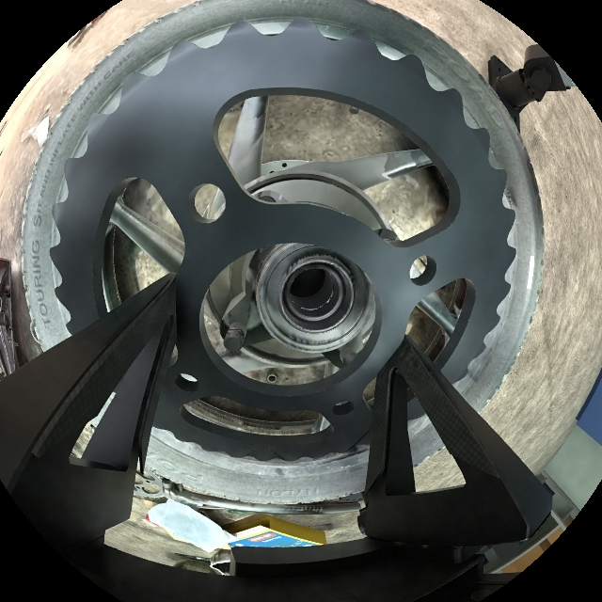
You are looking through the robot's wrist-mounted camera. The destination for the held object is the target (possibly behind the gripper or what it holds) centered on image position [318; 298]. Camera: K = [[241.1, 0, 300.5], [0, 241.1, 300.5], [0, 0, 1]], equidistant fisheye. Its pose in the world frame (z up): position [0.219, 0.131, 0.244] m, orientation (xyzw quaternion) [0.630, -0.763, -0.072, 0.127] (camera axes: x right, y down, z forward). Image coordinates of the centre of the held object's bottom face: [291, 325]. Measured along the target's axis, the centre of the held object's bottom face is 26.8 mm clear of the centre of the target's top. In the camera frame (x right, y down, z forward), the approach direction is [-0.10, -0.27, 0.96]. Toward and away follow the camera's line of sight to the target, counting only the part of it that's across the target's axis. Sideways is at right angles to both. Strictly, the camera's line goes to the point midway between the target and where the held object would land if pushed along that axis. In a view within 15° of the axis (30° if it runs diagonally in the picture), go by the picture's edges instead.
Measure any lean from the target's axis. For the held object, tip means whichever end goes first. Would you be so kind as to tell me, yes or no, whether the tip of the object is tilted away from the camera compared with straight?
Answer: No
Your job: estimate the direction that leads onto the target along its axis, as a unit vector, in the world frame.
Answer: [0.00, 0.00, -1.00]
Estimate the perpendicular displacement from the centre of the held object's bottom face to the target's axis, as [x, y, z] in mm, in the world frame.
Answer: [-0.6, -14.0, 0.0]
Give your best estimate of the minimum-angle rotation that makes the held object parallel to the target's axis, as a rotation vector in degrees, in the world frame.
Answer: [3, 12, 0]
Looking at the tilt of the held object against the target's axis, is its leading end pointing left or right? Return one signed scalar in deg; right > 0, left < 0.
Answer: 5
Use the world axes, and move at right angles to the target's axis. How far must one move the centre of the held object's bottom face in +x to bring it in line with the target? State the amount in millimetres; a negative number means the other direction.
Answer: -0.6
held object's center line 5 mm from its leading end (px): [292, 334]
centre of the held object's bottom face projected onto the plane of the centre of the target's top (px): [287, 303]
